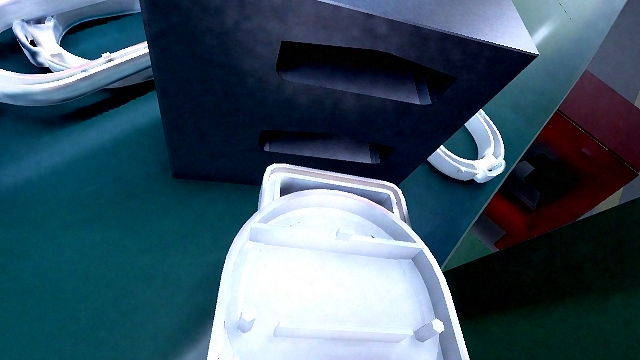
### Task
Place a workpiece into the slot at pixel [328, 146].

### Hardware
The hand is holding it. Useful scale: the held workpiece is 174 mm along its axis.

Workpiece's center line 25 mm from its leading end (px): (336, 245)
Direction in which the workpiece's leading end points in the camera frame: [-0.03, -0.76, 0.65]
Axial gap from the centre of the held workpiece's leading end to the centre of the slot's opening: 27 mm
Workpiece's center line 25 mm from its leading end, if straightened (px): (337, 252)
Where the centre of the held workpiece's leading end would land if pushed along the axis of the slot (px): (327, 121)
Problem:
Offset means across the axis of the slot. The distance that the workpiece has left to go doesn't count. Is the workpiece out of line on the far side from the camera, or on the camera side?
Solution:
On the camera side, 18 mm.
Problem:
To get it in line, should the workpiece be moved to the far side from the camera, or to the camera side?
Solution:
To the far side from the camera, 18 mm.
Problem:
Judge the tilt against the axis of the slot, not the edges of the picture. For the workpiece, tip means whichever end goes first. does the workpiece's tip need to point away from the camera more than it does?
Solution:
no
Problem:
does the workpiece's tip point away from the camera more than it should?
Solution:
yes
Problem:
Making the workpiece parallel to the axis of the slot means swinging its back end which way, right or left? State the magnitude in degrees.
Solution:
0°
